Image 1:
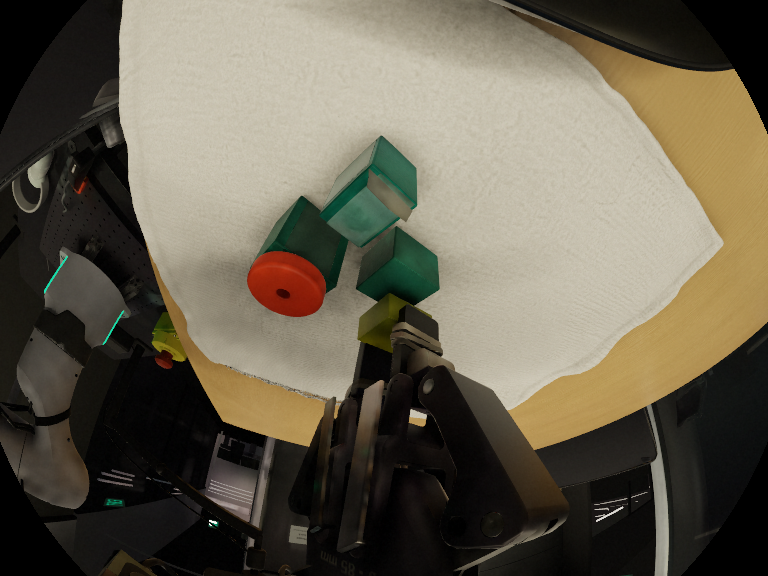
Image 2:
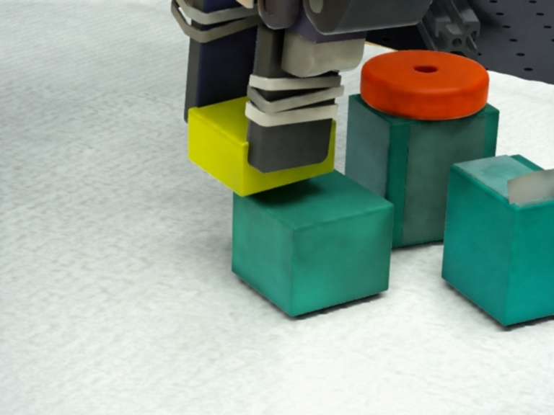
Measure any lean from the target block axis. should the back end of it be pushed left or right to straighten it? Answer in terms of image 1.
left

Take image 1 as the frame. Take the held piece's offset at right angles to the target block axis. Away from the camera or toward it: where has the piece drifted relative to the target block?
Away from it

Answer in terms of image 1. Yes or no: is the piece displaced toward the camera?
No

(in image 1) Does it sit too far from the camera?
Yes.

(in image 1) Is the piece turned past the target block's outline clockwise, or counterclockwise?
counterclockwise

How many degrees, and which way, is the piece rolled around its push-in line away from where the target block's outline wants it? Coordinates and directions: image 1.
2° counterclockwise.
